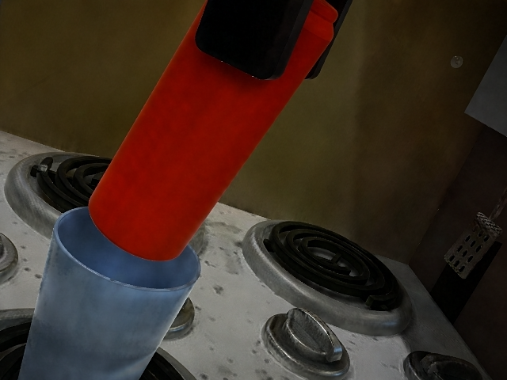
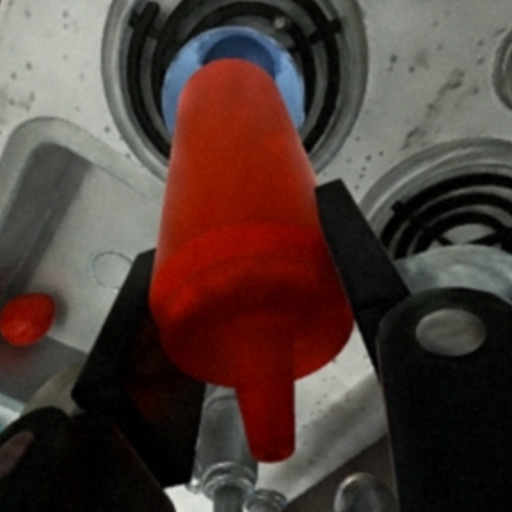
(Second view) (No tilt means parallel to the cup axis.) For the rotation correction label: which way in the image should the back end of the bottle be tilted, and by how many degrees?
Left, 5°
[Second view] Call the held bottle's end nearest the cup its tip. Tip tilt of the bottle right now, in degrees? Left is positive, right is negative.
+5°
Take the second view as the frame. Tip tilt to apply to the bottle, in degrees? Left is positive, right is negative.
-5°
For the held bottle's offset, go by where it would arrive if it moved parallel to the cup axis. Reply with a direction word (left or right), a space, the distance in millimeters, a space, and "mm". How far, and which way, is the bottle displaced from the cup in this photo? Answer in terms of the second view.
left 1 mm
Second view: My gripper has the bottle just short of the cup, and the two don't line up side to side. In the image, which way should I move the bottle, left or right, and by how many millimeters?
Right, 1 mm
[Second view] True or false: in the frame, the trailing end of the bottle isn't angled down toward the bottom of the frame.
False
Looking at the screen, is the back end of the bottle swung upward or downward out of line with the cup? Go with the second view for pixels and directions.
downward
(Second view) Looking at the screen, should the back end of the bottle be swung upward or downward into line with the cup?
upward
